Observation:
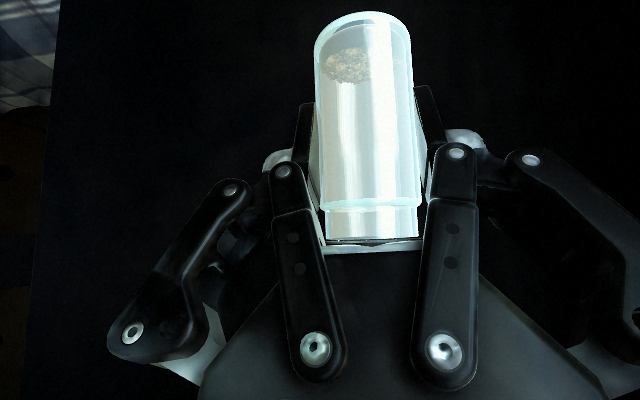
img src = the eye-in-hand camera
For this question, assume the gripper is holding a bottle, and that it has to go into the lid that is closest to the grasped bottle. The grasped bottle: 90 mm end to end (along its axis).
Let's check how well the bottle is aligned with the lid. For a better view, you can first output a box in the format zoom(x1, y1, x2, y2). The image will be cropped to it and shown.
zoom(220, 10, 490, 280)
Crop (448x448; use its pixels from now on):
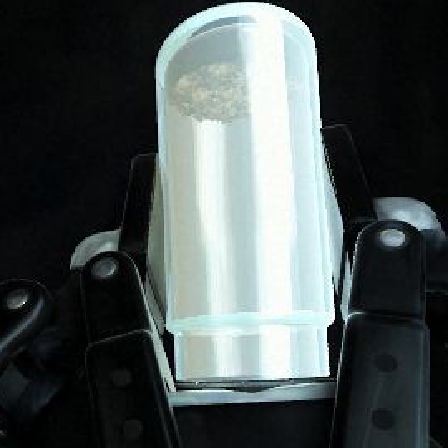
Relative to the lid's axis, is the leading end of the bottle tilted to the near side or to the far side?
Far side
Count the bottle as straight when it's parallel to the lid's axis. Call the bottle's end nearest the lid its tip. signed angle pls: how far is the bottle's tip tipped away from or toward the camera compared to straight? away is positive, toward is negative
+2°
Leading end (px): (250, 377)
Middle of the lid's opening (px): (258, 381)
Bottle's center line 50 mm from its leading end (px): (239, 188)
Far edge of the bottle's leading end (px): (250, 375)
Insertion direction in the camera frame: [0.04, 0.99, -0.12]
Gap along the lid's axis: 1.1 mm
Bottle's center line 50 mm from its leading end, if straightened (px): (239, 190)
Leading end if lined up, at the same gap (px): (258, 377)
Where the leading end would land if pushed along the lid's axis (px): (250, 381)
